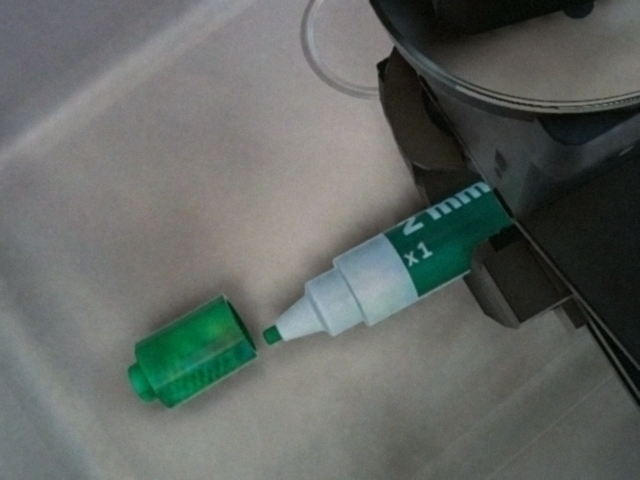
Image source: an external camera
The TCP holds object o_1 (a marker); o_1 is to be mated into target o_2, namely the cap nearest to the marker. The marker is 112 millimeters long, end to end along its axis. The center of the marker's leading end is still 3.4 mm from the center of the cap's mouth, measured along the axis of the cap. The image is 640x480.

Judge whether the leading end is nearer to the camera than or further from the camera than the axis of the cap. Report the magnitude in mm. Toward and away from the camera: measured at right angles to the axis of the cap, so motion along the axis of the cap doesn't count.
Unclear from this view: probably between 11.0 mm nearer and 0.0 mm. A closer look or another angle would help.
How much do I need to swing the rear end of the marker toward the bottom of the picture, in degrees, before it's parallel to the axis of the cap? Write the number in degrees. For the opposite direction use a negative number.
-2
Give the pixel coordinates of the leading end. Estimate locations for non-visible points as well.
(265, 339)
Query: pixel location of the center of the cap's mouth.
(241, 325)
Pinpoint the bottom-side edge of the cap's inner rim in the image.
(256, 351)
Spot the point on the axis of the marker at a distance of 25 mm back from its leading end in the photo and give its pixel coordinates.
(362, 286)
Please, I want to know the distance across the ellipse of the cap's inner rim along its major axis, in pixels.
60
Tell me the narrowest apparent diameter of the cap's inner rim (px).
5
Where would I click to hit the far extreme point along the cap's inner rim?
(244, 324)
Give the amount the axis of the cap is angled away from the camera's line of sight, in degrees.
85
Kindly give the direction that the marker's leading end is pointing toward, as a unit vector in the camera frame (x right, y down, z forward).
[-0.88, 0.47, -0.06]
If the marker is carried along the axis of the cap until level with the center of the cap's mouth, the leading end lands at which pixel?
(252, 346)
